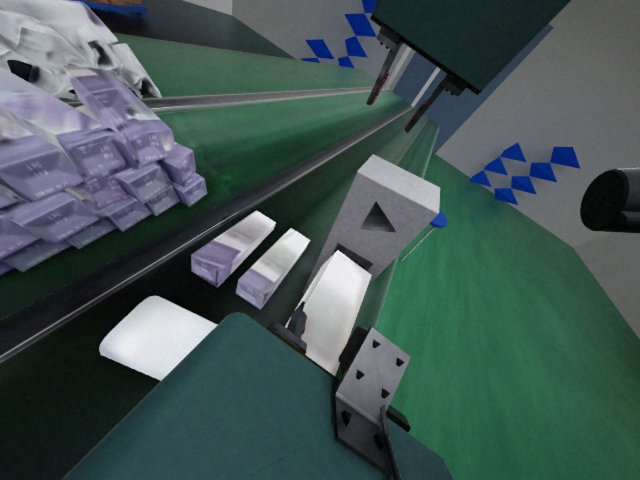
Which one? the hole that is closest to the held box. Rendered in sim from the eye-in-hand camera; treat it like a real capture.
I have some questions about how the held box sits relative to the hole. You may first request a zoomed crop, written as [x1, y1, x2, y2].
[280, 200, 430, 350]
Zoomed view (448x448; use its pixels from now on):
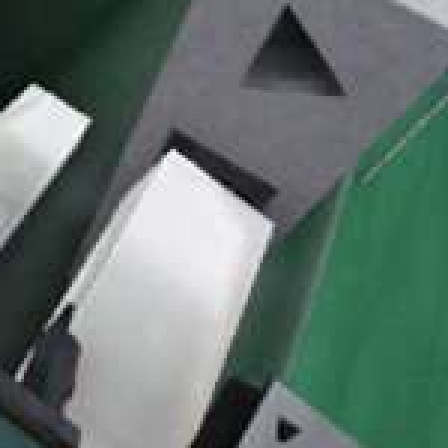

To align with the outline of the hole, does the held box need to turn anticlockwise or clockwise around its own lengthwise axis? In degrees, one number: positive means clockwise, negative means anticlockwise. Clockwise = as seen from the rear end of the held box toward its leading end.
-11

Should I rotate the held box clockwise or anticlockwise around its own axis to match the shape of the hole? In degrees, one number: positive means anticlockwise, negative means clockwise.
11

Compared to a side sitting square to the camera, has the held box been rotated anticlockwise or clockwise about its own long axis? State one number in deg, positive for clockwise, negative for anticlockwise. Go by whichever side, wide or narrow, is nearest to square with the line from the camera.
16

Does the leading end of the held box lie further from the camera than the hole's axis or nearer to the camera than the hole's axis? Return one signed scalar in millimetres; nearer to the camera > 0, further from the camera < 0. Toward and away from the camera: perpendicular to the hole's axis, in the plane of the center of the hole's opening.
3.3

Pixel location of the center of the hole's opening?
[204, 189]

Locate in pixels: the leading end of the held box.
[195, 208]

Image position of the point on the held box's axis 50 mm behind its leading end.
[145, 310]

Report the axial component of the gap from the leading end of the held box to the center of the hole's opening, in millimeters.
14.7 mm

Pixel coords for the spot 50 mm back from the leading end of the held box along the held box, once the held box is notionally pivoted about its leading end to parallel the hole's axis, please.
[145, 305]

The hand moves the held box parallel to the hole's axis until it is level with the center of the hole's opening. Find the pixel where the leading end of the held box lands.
[207, 185]
